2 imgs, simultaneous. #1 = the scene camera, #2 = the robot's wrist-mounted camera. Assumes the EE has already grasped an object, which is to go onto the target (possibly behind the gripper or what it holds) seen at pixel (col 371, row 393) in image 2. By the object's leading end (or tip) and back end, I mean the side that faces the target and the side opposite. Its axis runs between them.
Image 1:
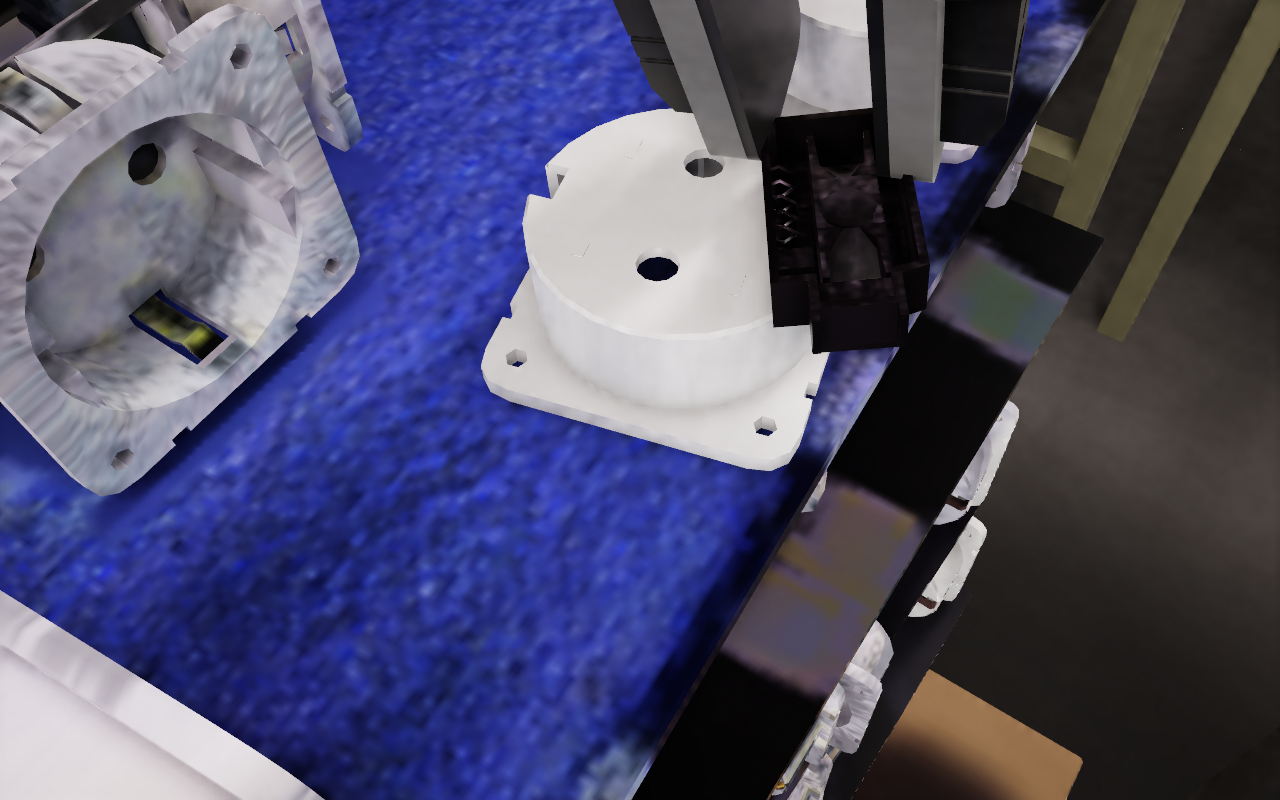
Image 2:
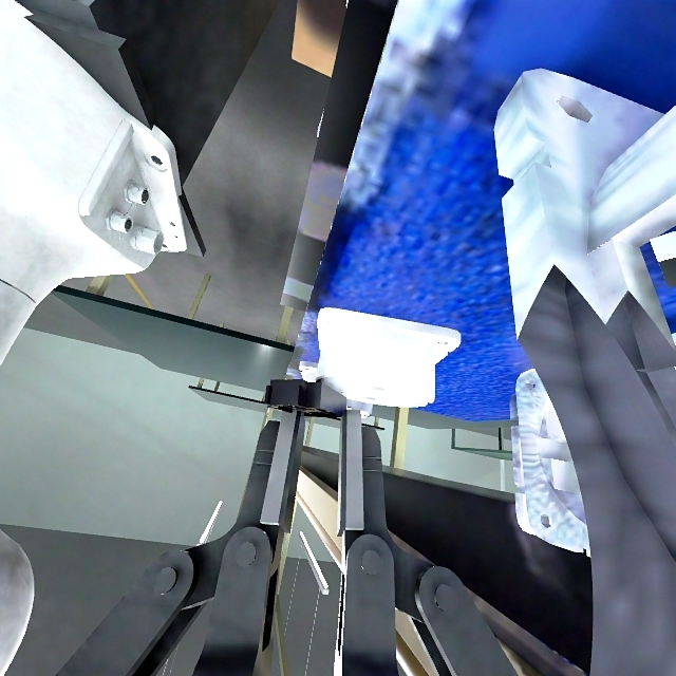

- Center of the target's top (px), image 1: [681, 212]
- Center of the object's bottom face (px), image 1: [840, 246]
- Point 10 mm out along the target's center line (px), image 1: [682, 154]
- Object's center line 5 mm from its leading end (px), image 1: [840, 216]
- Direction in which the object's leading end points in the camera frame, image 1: [0.14, 0.62, 0.78]
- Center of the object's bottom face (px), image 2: [310, 390]
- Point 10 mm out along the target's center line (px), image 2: [367, 423]
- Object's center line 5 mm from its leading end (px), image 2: [308, 405]
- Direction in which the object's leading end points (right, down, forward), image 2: [0.05, -0.94, 0.35]
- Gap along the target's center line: 3.2 mm
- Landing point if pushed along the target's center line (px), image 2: [312, 381]
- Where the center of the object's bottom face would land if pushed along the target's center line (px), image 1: [837, 264]
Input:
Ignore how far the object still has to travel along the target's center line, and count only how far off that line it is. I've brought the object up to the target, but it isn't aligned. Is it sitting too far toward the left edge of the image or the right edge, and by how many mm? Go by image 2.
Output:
The left edge, 21.2 mm
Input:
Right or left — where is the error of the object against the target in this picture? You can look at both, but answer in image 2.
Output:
Left
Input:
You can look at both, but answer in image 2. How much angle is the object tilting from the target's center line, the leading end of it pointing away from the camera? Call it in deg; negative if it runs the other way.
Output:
-0.9
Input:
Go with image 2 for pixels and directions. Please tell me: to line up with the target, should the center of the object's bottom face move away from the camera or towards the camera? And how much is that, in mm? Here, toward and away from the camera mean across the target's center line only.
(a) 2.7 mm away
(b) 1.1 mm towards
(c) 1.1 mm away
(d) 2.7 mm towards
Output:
a
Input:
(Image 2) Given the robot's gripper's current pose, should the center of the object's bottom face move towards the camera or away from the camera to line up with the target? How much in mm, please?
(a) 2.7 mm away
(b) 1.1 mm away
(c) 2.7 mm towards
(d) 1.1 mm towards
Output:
a
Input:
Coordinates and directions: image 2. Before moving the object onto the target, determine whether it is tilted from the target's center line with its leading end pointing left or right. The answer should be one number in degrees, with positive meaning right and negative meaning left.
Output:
-7.4
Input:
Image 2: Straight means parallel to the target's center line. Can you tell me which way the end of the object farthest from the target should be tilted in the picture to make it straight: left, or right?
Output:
Left
